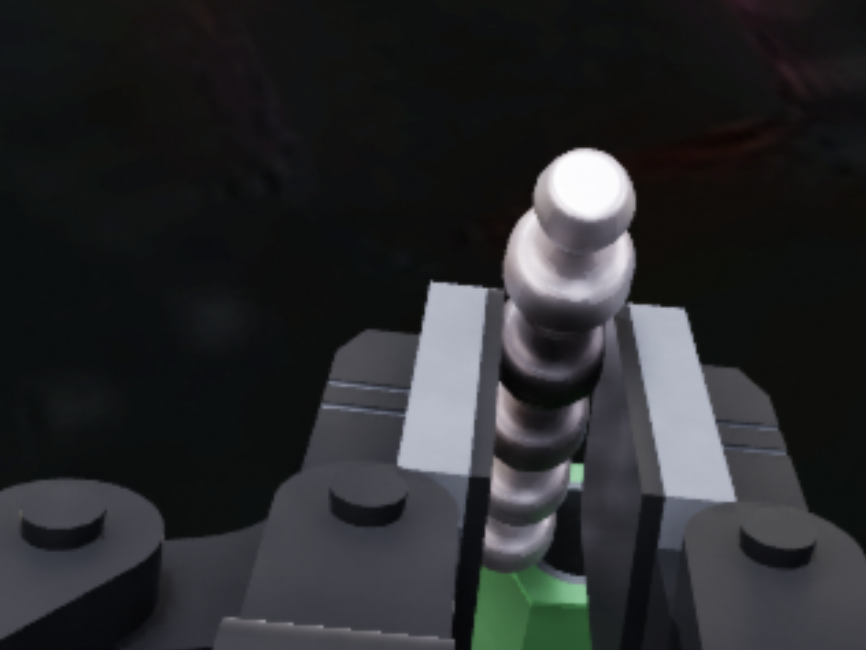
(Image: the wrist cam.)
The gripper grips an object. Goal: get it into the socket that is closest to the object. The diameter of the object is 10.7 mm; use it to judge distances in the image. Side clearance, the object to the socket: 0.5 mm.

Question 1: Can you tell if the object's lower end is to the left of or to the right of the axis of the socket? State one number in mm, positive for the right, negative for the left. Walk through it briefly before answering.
Lower end at [506, 527], socket at [577, 531]
Gap along the axis ≈ 3.5 mm
Pushed straight in, it lands at [503, 544]
Its miss has a component of 69.8 px to the left
Scale that way ≈ 8.59 px/mm
Offset = 69.8 / 8.59 = 8.1 mm
Answer: -8.1
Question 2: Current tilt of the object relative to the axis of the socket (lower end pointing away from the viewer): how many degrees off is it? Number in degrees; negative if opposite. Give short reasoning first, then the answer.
Lower end at [506, 527]
50 mm back along its center line: [550, 342]
If it were straight, that would be at [563, 224]
The difference has a component of 105.1 px toward the viewer
At about 8.04 px/mm, that's 105.1 / 8.04 = 13.1 mm
Its top leans asin(13.1 / 50) = 15° that way, so its lower end points away from the viewer
Answer: +15
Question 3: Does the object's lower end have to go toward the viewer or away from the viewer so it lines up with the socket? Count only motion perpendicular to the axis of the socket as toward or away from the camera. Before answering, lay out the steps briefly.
Lower end at [506, 527], socket at [577, 531]
Gap along the axis ≈ 3.5 mm
Pushed straight in, it lands at [503, 544]
Its miss has a component of 29.2 px toward the viewer
Scale that way ≈ 7.43 px/mm
Offset = 29.2 / 7.43 = 3.9 mm
Answer: away
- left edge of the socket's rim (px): [528, 520]
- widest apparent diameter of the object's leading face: 94 px
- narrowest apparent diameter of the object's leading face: 92 px
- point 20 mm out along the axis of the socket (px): [602, 426]
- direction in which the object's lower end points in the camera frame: [-0.11, 0.58, 0.81]
